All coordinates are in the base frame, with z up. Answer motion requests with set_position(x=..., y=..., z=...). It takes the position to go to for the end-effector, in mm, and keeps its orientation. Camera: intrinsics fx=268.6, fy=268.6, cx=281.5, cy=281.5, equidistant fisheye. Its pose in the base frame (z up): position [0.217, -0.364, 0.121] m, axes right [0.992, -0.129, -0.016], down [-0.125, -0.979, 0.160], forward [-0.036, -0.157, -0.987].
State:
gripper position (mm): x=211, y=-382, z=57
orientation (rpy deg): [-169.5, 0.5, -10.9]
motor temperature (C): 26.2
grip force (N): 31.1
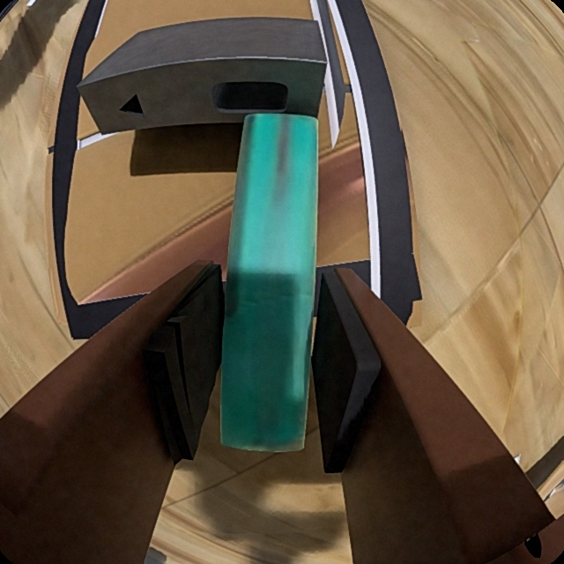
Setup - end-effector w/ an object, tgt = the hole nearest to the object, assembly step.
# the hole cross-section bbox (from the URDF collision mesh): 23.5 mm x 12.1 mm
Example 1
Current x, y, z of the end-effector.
x=211, y=-382, z=57
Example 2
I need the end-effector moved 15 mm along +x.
set_position(x=226, y=-382, z=57)
